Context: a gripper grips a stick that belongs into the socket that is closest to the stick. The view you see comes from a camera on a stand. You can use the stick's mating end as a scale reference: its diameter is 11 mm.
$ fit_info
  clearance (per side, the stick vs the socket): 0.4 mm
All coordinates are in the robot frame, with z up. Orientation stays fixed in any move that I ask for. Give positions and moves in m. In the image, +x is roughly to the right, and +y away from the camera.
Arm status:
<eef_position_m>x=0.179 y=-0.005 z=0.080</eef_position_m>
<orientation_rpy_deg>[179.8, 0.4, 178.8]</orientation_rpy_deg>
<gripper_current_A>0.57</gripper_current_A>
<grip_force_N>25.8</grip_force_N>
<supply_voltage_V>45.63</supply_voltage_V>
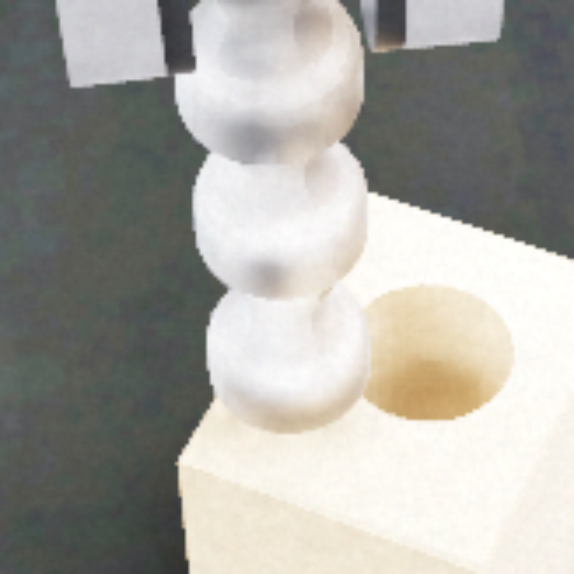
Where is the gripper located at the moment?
x=0.179 y=-0.005 z=0.080

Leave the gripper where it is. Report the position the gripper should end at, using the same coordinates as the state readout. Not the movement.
x=0.179 y=-0.005 z=0.080

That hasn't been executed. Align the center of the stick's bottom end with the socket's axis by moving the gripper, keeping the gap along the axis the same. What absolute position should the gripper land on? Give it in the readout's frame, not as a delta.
x=0.189 y=-0.005 z=0.080
